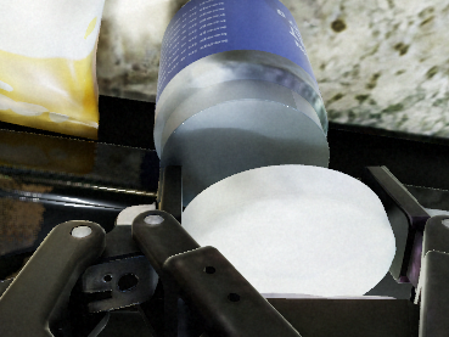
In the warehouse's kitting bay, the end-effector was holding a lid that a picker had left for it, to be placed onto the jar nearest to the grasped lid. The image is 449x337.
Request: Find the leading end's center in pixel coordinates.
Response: [278, 236]

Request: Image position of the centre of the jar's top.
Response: [243, 168]

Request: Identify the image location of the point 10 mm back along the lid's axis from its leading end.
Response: [283, 263]

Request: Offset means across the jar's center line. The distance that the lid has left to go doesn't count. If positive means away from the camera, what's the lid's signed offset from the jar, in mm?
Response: +10.9 mm

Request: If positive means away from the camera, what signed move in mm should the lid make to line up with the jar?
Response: -10.9 mm

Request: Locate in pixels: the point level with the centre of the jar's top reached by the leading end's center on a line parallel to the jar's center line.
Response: [268, 186]

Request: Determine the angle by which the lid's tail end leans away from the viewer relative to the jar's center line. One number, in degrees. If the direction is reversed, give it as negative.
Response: 1

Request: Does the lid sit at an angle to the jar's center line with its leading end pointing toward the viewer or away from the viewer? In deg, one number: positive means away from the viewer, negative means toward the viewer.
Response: -1

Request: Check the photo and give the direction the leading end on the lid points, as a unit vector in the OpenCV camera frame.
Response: [0.03, -0.66, 0.75]

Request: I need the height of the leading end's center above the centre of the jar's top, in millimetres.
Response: 22.0

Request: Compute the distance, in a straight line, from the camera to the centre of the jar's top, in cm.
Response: 16.2 cm

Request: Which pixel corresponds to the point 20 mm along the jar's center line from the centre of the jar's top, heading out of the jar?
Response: [249, 213]
